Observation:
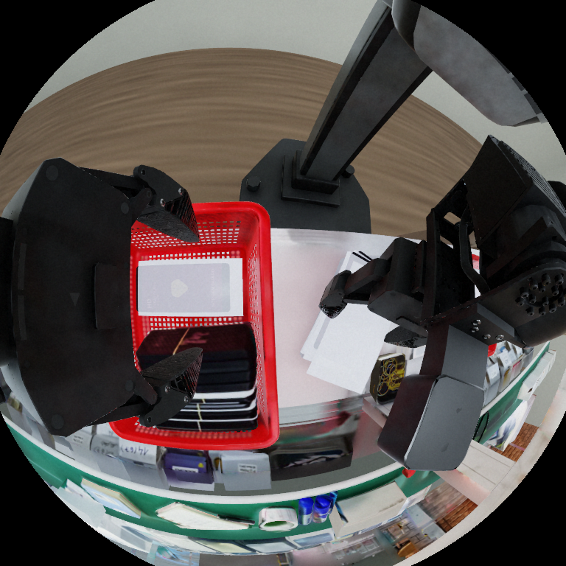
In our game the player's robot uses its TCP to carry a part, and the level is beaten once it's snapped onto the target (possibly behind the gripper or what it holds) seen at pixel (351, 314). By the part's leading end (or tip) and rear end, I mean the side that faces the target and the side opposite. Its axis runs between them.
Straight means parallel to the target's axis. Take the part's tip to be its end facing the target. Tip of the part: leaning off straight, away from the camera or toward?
Away

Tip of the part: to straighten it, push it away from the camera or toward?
Toward

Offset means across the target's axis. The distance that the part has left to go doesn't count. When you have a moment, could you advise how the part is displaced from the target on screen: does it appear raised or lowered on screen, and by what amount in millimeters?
Lowered, 15.4 mm

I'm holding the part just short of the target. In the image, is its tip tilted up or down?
Down

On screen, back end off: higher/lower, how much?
Higher, 6.3°

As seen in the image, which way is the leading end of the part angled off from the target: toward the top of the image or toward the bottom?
bottom
